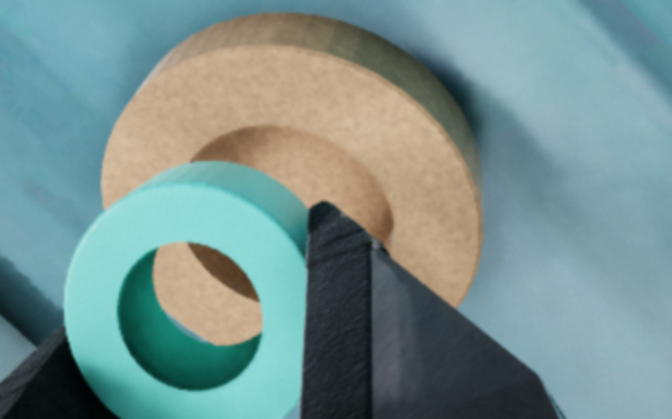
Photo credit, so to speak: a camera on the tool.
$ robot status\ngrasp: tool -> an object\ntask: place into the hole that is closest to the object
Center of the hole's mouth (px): (282, 221)
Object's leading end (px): (217, 279)
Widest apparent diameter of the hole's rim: 222 px
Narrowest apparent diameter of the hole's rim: 177 px
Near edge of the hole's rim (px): (315, 133)
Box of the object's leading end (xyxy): [104, 160, 336, 397]
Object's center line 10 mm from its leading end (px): (202, 297)
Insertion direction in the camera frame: [0.24, -0.40, 0.89]
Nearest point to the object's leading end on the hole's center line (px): (249, 319)
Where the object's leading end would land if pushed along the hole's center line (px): (254, 185)
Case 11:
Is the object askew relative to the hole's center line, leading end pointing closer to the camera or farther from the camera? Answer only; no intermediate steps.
Farther
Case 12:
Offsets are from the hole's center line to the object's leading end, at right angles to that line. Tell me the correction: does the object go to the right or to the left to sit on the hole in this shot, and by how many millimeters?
To the right, 8.0 millimeters
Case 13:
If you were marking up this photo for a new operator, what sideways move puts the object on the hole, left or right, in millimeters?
Right, 8.0 mm
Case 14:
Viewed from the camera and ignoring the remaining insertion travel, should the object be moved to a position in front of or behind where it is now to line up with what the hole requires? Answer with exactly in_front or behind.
behind
